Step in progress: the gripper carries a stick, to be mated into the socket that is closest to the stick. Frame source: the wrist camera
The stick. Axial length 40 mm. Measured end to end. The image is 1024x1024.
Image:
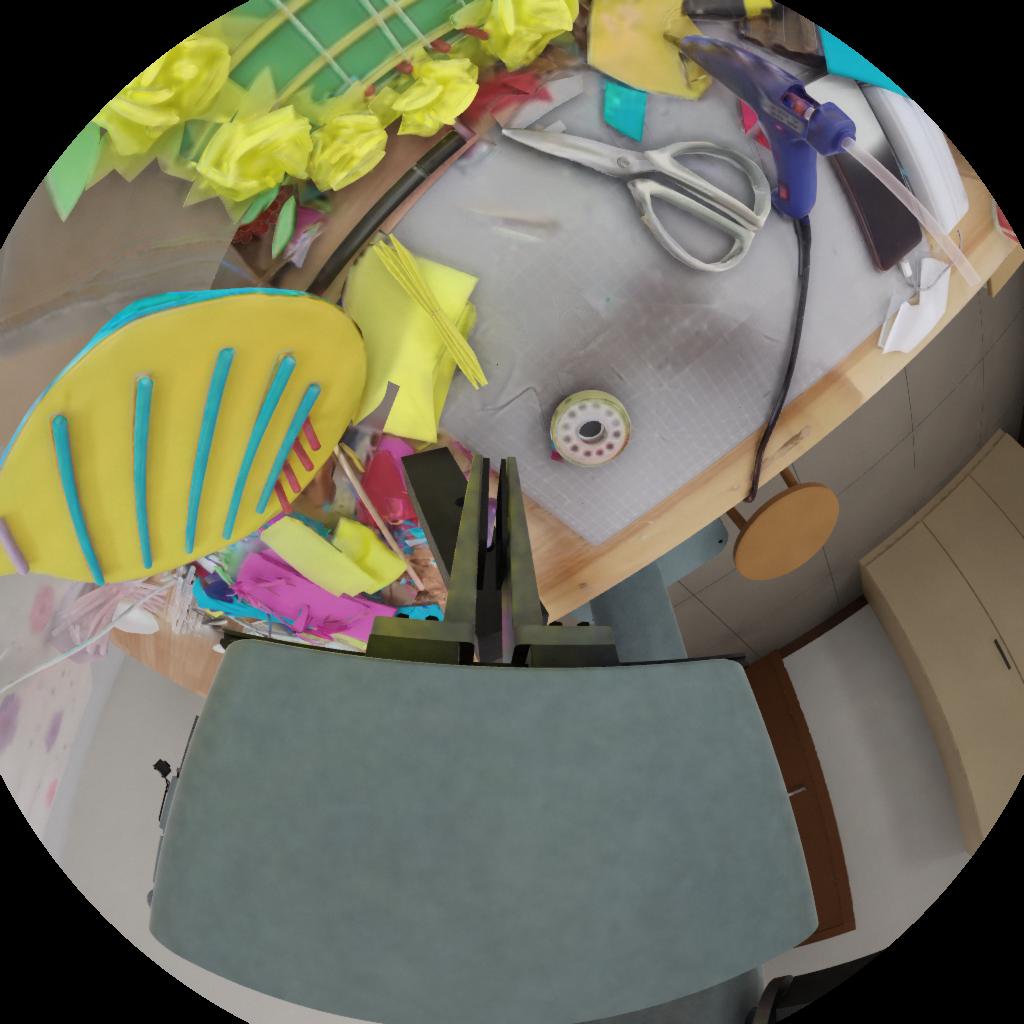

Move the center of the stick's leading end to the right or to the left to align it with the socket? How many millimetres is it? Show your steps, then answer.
Leading end at (485, 543), socket at (486, 546)
Gap along the axis ≈ 3.4 mm
Pushed straight in, it lands at (486, 548)
Its miss has a component of 0.9 px to the left
Scale that way ≈ 1.83 px/mm
Offset = 0.9 / 1.83 = 0.5 mm
Final answer: right, 0.5 mm
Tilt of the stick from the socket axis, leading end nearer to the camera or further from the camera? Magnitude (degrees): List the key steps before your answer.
Leading end at (485, 543)
30 mm back along its center line: (489, 514)
If it were straight, that would be at (484, 500)
The difference has a component of 11.6 px nearer to the camera
At about 1.34 px/mm, that's 11.6 / 1.34 = 8.7 mm
Its back end leans asin(8.7 / 30) = 17° that way, so its leading end points further from the camera
Final answer: further, 17 degrees
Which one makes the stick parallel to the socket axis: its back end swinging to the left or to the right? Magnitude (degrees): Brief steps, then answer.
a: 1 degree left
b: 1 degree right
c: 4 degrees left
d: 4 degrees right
Leading end at (485, 543)
30 mm back along its center line: (489, 514)
If it were straight, that would be at (484, 500)
The difference has a component of 4.4 px to the right
At about 2.08 px/mm, that's 4.4 / 2.08 = 2.1 mm
Its back end leans asin(2.1 / 30) = 4° that way, so its leading end points to the left
Final answer: c
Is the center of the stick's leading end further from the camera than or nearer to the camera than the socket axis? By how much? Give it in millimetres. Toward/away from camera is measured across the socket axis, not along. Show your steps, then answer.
Leading end at (485, 543), socket at (486, 546)
Gap along the axis ≈ 3.4 mm
Pushed straight in, it lands at (486, 548)
Its miss has a component of 2.0 px nearer to the camera
Scale that way ≈ 1.31 px/mm
Offset = 2.0 / 1.31 = 1.5 mm
Final answer: nearer, 1.5 mm
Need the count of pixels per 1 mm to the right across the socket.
1.8
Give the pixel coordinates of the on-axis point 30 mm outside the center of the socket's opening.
(485, 503)
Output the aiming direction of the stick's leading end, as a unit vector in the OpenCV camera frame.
[-0.11, 0.54, 0.84]
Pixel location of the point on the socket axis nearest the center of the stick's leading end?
(486, 541)
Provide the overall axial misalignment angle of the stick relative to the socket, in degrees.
17 degrees
